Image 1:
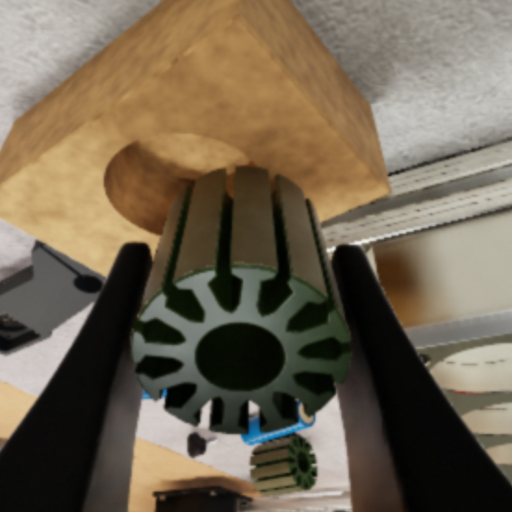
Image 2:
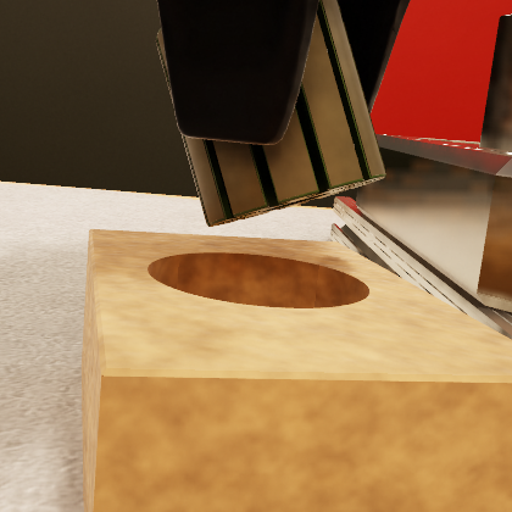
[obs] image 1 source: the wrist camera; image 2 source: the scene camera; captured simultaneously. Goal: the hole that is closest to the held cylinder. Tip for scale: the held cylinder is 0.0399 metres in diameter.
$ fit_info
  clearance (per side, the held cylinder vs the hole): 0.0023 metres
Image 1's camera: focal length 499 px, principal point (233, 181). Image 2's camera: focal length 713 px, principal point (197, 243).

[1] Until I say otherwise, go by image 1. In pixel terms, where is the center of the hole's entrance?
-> (185, 193)
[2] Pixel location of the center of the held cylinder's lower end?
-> (242, 236)
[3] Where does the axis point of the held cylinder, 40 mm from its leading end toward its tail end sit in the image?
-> (240, 348)
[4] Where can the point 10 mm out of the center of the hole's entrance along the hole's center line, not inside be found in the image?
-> (182, 222)
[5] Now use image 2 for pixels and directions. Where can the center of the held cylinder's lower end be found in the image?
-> (295, 202)
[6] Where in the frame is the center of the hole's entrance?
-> (257, 276)
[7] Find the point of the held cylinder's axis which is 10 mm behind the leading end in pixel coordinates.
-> (283, 158)
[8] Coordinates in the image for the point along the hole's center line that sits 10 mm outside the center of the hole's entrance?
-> (262, 228)
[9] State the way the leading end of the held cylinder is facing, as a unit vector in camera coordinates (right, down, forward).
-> [0.27, 0.96, -0.01]
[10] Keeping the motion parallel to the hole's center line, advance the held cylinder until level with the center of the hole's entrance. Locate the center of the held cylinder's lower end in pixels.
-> (288, 265)
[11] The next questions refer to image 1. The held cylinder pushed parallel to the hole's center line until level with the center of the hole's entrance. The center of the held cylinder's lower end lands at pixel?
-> (243, 195)
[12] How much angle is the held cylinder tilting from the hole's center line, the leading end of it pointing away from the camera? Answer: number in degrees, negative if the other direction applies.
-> 23
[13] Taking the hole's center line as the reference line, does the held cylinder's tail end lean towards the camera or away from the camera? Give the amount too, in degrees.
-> towards, 23°
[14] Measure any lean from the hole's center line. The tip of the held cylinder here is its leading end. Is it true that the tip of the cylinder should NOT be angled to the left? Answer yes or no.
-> no
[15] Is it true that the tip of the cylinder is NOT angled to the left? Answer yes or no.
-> yes
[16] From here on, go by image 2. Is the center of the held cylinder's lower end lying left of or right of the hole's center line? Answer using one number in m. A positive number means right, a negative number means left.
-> 0.0063
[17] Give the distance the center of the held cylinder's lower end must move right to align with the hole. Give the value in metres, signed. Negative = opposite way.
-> -0.0063
